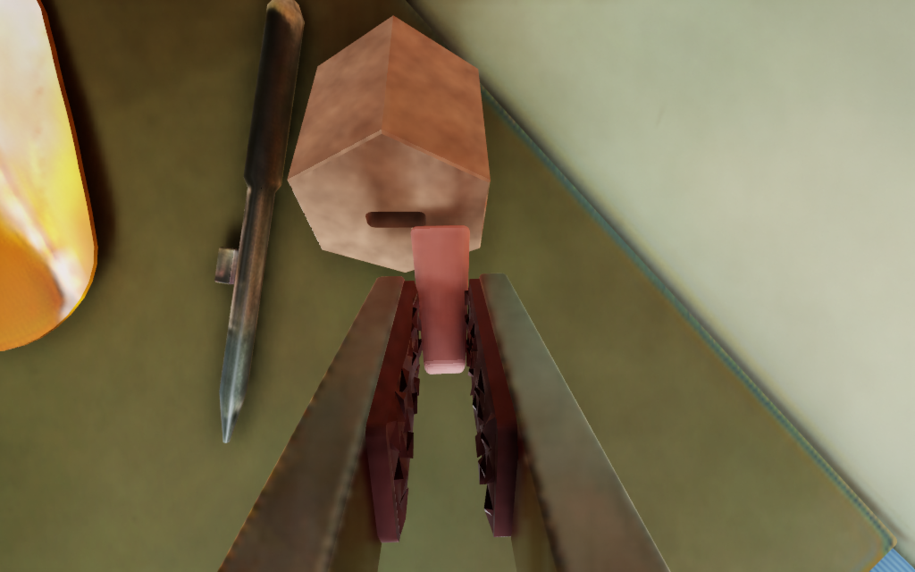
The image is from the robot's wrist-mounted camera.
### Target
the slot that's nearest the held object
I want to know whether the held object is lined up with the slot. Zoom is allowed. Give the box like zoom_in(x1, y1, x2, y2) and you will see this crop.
zoom_in(310, 170, 560, 420)
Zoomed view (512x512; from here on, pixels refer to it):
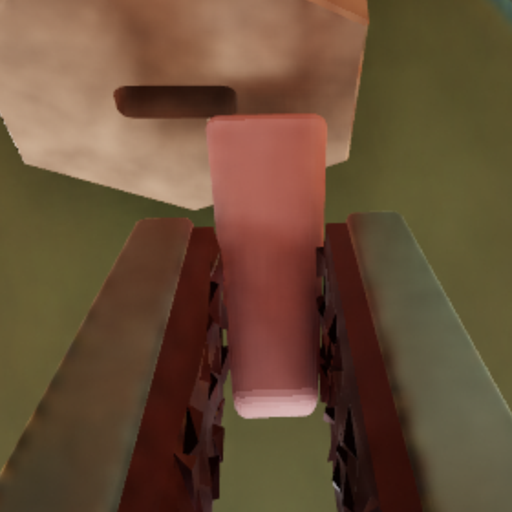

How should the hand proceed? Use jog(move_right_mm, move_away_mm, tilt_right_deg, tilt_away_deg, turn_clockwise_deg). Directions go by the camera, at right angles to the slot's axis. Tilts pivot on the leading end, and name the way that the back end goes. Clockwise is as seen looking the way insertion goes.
jog(-10.6, 3.9, -1, 0, 0)

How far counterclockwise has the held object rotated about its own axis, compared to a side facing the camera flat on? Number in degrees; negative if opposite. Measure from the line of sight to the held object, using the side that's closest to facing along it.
-1
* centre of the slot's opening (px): (176,102)
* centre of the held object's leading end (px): (266,122)
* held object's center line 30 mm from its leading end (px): (275,372)
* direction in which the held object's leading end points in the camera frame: [-0.05, -0.87, 0.49]
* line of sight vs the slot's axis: 50 degrees
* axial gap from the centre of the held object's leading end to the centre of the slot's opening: 5.6 mm
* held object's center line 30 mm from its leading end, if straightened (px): (269,371)
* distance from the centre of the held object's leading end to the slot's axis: 11.3 mm
